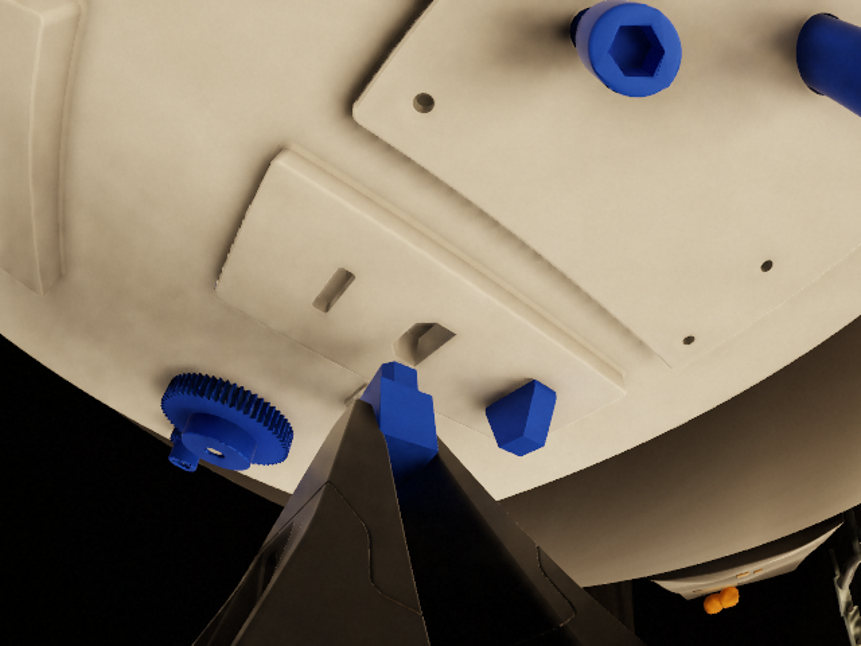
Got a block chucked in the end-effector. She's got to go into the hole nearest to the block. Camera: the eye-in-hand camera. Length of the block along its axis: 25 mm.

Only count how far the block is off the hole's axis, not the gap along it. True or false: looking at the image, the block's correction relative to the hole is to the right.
True
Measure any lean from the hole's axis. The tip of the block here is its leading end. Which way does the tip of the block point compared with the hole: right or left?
Left
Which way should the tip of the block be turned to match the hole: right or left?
Right
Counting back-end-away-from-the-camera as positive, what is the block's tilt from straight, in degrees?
-13.9 degrees
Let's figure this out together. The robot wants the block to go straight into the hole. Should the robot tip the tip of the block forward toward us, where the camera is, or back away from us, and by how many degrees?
Forward toward us, 13.9 degrees.
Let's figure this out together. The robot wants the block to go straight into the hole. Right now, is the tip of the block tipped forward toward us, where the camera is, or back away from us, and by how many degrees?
Back away from us, 13.9 degrees.
